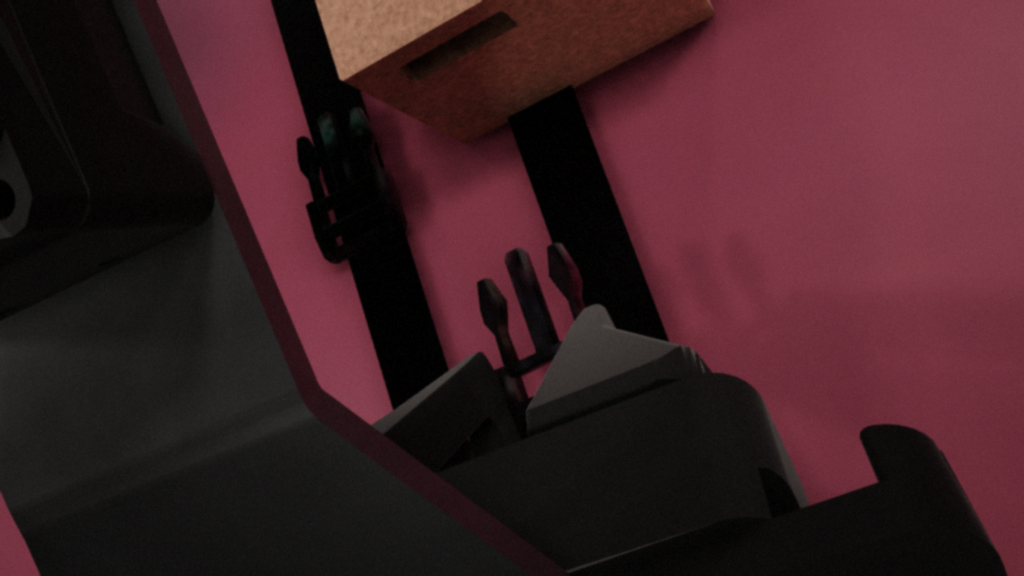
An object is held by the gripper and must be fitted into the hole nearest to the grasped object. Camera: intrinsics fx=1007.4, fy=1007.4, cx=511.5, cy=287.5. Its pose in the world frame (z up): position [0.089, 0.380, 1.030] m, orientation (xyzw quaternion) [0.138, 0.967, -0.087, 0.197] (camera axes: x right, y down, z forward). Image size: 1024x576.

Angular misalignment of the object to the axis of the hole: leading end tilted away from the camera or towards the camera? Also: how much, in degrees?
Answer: 1° away
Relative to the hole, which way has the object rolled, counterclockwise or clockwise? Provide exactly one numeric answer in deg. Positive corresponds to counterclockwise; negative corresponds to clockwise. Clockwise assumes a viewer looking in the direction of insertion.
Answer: 5
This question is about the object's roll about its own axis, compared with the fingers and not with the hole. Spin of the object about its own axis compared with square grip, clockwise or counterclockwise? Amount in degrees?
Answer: 11° counterclockwise
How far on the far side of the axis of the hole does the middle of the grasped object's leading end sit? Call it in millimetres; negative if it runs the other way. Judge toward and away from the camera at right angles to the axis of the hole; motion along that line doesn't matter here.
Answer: 9.8
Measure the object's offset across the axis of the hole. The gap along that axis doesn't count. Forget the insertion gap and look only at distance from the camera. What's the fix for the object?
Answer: Move it toward the camera.
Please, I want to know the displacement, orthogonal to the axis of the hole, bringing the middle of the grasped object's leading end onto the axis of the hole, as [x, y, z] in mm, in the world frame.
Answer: [-5.4, -0.5, 8.5]
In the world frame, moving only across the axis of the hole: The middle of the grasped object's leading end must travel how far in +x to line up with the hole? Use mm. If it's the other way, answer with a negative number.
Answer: -5.4
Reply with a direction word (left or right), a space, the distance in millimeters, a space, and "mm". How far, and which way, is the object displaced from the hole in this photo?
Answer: left 2.3 mm
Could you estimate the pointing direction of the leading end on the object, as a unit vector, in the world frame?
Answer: [0.10, -1.00, -0.01]
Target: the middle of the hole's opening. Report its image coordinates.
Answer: (456, 47)
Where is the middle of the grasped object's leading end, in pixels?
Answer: (514, 251)
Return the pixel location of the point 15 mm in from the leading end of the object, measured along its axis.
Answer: (539, 323)
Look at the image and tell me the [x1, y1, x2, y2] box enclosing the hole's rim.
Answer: [394, 10, 519, 82]
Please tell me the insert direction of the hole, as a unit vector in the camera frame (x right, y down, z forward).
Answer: [-0.31, -0.92, 0.25]
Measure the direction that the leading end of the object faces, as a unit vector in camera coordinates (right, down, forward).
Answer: [-0.32, -0.91, 0.26]
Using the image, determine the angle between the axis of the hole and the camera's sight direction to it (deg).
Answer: 62
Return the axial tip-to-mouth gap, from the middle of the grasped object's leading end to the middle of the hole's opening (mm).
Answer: 39.7
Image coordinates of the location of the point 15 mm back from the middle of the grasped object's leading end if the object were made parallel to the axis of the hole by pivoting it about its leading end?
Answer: (539, 323)
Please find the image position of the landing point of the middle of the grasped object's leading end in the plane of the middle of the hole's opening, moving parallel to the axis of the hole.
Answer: (453, 74)
